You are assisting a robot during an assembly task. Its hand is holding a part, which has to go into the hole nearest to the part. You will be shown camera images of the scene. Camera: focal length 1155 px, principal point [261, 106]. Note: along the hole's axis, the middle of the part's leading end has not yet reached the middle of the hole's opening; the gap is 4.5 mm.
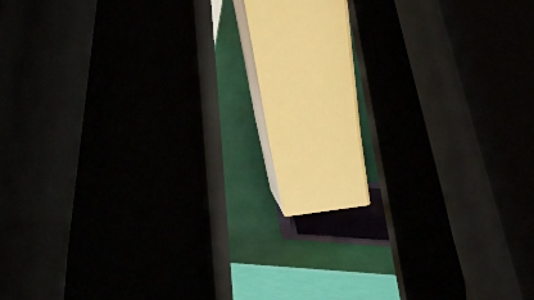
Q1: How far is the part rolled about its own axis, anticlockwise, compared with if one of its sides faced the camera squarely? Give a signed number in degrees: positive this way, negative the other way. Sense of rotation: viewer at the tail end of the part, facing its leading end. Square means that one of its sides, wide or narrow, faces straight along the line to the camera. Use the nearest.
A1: -3
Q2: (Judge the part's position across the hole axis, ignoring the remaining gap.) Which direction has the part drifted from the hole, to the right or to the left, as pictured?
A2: It has drifted to the left.
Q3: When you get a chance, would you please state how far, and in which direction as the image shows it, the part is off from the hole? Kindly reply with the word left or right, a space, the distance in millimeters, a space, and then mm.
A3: left 1.8 mm
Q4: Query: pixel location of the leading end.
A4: [320, 198]
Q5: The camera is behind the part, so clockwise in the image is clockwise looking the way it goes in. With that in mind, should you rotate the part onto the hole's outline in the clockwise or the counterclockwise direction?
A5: Rotate it in the clockwise direction.
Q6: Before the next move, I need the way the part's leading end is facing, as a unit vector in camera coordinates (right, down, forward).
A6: [0.13, 0.57, 0.81]
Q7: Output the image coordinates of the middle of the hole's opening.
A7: [338, 211]
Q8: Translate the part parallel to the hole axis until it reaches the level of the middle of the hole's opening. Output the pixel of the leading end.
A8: [323, 213]
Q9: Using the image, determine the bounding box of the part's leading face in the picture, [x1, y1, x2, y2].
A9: [273, 178, 369, 217]
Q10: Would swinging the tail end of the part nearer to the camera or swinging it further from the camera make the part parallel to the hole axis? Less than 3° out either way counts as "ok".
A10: Nearer
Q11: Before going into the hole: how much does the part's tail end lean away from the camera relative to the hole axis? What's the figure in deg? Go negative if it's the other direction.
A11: +6
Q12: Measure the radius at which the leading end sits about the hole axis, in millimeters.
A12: 1.8
